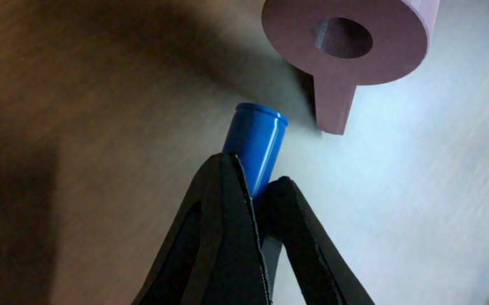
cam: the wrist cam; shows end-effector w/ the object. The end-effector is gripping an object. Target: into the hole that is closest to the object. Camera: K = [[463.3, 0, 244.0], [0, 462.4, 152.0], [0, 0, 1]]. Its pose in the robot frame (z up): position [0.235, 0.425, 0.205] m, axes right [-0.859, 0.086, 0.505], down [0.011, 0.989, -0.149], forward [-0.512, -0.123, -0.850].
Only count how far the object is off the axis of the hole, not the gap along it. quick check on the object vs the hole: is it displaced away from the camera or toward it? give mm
toward the camera, 6 mm
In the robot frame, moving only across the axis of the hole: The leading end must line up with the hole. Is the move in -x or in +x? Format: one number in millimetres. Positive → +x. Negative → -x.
-14
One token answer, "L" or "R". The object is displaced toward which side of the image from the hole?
L
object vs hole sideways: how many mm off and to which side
15 mm, left
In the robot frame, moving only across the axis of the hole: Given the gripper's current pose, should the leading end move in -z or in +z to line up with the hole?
+z
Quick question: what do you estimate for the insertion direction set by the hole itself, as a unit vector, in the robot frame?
[-0.46, -0.89, 0.00]
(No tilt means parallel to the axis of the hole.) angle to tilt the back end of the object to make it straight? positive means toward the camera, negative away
+10°
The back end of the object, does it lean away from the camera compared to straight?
Yes
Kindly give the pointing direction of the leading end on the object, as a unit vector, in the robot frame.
[-0.36, -0.92, 0.15]
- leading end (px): (262, 113)
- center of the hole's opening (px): (340, 38)
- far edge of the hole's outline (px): (333, 56)
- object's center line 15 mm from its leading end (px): (245, 164)
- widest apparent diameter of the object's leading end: 55 px
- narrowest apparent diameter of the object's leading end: 14 px
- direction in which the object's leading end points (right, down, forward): [0.31, -0.94, 0.17]
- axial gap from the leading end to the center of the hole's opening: 36 mm
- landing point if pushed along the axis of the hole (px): (298, 12)
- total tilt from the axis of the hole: 10 degrees
